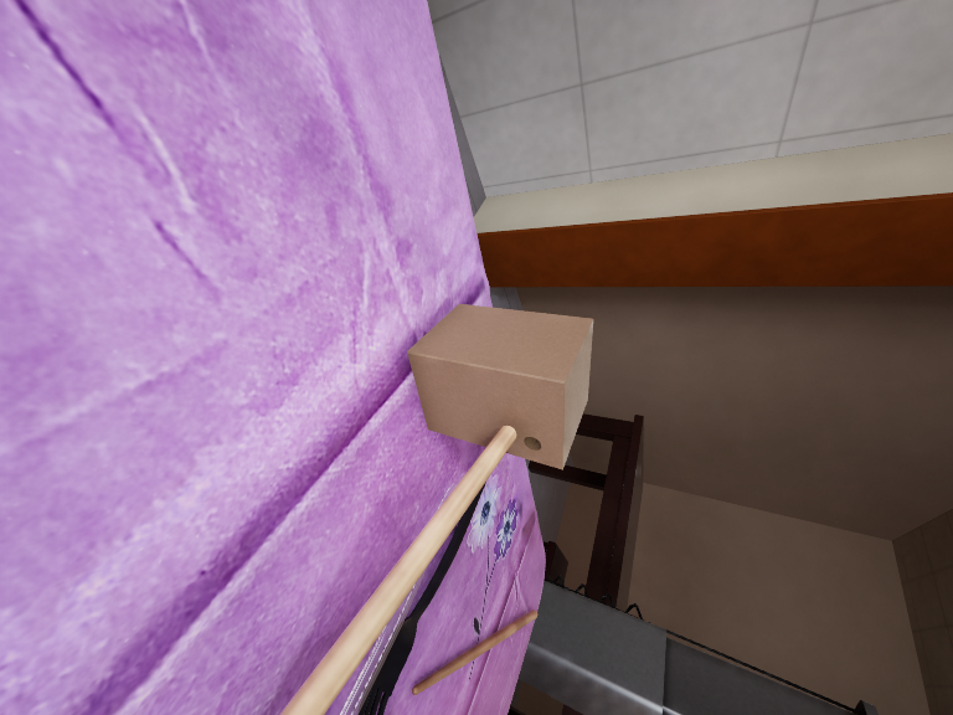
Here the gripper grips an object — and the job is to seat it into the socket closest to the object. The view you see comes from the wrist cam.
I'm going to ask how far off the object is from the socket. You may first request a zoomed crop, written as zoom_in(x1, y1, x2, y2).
zoom_in(440, 370, 570, 500)
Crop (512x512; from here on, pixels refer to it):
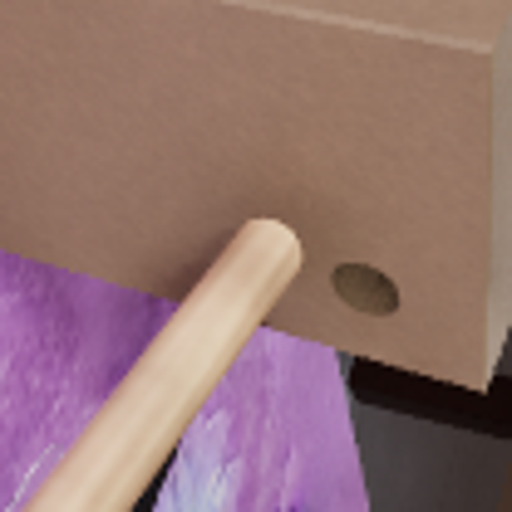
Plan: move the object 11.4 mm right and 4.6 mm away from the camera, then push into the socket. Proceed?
Not yet. Tilt the object's tail end 5° right and 8° away from the camera, pivoting on its leading end. Then make that move, and guide it straight in.
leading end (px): (273, 244)
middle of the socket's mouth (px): (365, 289)
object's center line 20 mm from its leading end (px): (191, 354)
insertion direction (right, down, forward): [0.44, -0.54, 0.71]
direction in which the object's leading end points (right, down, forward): [0.48, -0.40, 0.78]
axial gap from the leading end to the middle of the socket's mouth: 4.3 mm
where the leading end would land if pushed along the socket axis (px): (287, 218)
